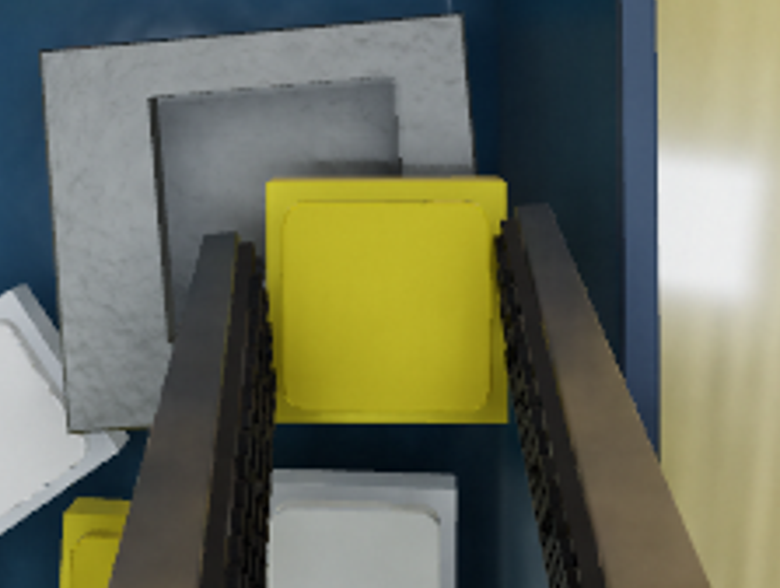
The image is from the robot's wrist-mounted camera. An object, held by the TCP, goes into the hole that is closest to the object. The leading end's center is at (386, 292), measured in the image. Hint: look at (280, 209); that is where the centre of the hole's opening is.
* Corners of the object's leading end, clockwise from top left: (271, 177), (499, 176), (502, 408), (272, 407)
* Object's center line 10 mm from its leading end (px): (386, 302)
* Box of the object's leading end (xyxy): [271, 176, 502, 408]
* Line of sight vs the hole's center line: 6°
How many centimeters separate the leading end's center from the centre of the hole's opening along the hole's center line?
Hard to tell from nearly end-on: probably 1.1 to 3.3 cm. A look from the side would help.
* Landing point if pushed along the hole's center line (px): (386, 280)
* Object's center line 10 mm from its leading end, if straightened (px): (385, 301)
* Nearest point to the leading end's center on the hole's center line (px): (272, 216)
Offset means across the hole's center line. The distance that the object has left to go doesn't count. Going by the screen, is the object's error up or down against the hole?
The error is down on the screen.
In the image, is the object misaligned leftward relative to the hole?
No
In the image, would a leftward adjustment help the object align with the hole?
Yes
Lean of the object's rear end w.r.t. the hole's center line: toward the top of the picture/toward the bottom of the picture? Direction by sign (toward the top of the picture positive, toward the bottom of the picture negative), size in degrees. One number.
-1
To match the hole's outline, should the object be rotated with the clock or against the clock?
against
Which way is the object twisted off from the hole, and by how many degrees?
Clockwise, 5°
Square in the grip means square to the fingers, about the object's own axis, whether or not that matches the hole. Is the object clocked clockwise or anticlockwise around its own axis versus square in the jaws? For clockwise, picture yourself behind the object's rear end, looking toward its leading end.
Clockwise
